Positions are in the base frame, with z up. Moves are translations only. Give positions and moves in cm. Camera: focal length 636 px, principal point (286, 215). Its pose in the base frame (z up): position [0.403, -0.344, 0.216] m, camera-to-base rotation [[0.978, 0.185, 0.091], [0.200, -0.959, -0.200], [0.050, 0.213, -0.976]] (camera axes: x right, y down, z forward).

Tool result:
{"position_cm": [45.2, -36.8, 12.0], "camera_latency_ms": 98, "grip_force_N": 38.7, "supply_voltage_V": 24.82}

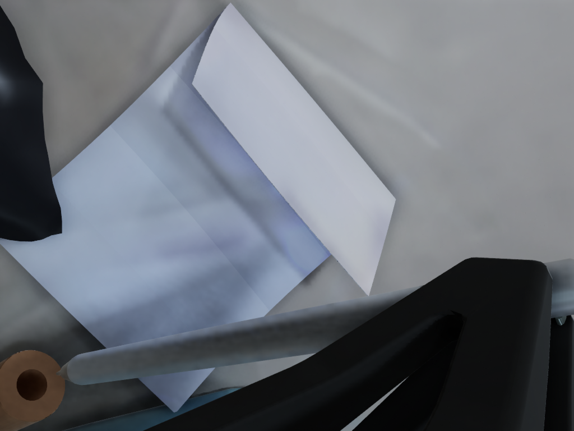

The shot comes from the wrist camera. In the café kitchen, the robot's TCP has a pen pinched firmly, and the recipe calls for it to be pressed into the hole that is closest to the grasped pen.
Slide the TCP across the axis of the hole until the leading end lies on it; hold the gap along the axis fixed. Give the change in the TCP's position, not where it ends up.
[0.4, 0.2, -0.6]
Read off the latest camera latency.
98 ms
